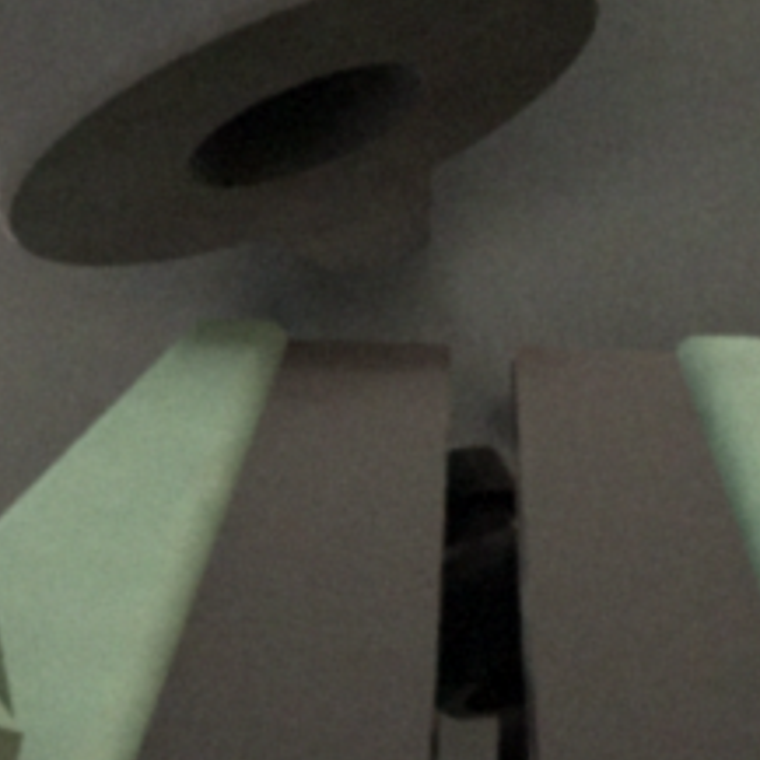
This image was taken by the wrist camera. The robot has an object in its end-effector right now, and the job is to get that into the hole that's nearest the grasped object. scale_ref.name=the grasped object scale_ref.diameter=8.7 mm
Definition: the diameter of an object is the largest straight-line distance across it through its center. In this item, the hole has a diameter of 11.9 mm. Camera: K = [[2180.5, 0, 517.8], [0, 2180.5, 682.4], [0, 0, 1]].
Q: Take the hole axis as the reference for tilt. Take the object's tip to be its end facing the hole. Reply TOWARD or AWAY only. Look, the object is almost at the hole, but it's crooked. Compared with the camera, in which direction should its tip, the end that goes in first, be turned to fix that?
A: TOWARD

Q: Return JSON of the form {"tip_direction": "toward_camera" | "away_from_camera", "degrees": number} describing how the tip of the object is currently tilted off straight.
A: {"tip_direction": "away_from_camera", "degrees": 13}

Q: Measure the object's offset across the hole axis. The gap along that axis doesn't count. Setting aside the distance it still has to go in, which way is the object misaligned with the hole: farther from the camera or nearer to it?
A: Farther

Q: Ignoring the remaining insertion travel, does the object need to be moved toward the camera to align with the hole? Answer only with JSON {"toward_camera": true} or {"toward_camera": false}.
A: {"toward_camera": true}

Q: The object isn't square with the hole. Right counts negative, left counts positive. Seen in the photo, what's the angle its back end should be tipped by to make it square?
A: -3°
